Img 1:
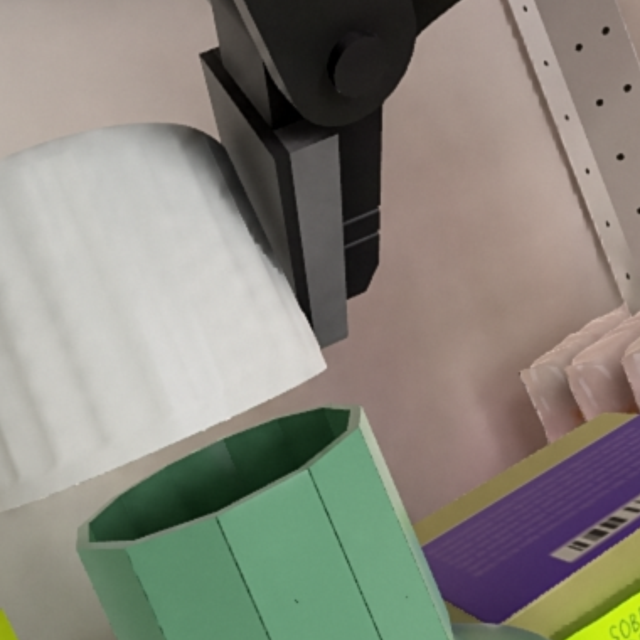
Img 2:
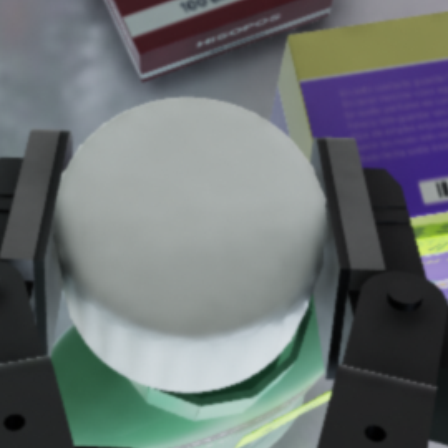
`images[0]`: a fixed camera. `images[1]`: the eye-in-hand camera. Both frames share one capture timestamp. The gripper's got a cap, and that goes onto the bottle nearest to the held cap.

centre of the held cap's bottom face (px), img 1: [170, 436]
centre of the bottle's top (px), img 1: [220, 466]
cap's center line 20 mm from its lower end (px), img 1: [107, 291]
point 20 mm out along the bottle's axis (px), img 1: [154, 315]
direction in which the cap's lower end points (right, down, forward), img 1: [0.40, 0.92, -0.02]
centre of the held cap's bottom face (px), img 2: [185, 276]
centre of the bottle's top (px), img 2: [208, 300]
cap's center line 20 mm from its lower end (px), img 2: [189, 241]
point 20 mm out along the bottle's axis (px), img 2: [214, 278]
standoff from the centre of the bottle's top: 5.5 mm
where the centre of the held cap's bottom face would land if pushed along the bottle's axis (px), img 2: [184, 282]
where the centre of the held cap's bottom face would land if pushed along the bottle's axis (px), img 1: [187, 475]
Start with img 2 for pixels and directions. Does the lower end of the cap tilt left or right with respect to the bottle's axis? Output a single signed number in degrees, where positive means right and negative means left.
0
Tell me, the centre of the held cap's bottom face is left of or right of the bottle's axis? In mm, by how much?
4.3 mm left
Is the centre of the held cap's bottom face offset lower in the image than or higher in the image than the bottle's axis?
higher
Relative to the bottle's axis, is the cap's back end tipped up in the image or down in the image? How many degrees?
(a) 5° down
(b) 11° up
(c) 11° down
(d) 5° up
d
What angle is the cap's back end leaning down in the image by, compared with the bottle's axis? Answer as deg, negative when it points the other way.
-5
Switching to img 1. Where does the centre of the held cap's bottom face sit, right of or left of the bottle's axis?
left
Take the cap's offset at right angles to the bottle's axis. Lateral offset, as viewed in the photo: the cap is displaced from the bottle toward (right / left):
Left
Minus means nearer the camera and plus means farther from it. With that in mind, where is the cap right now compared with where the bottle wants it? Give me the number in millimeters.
+3.5 mm
